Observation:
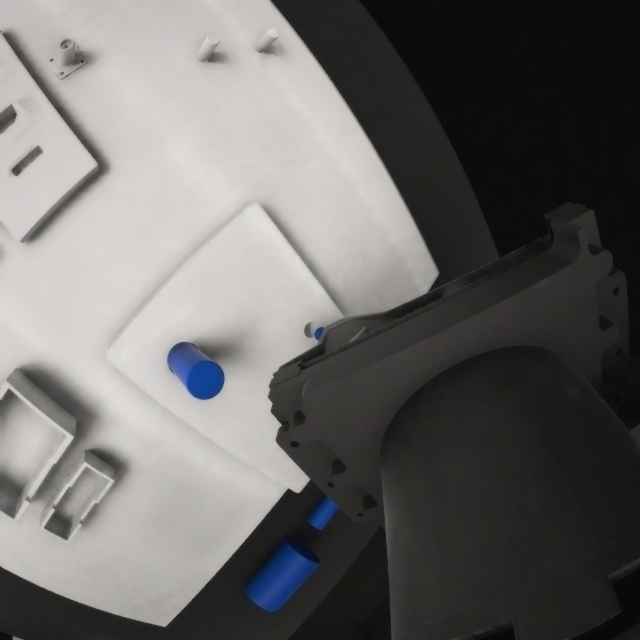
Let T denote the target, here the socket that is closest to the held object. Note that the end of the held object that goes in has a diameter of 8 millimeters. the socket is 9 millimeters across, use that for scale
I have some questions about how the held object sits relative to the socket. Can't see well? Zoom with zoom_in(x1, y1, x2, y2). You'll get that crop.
zoom_in(270, 280, 370, 380)
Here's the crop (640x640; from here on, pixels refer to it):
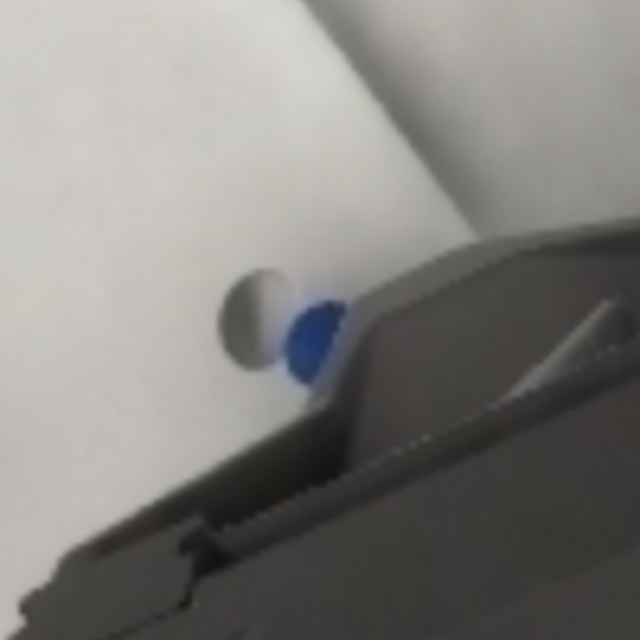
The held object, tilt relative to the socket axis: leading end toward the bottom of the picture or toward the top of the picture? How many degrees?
Hard to tell from this view: somewhere between 19.0 degrees up and 9.0 degrees down. A closer look or another angle would help.
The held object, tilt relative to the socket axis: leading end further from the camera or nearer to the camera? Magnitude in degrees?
Can't tell exactly from this view: probably between 4.0 degrees further and 33.0 degrees further. A closer look or another angle would help.
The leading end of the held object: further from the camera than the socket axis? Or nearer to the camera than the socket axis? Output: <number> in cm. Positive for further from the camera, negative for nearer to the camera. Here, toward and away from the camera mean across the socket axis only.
0.40
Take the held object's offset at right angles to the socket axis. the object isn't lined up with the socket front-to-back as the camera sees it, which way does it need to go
forward, toward the camera
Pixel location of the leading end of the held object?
(323, 344)
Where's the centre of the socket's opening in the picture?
(262, 319)
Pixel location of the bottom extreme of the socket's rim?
(250, 368)
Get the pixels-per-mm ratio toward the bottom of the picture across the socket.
11.1
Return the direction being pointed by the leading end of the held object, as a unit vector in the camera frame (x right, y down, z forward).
[-0.44, -0.16, 0.88]
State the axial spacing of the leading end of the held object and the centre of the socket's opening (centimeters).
0.44
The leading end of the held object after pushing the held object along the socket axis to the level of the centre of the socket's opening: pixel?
(294, 336)
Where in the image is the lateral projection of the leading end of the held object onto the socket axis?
(291, 327)
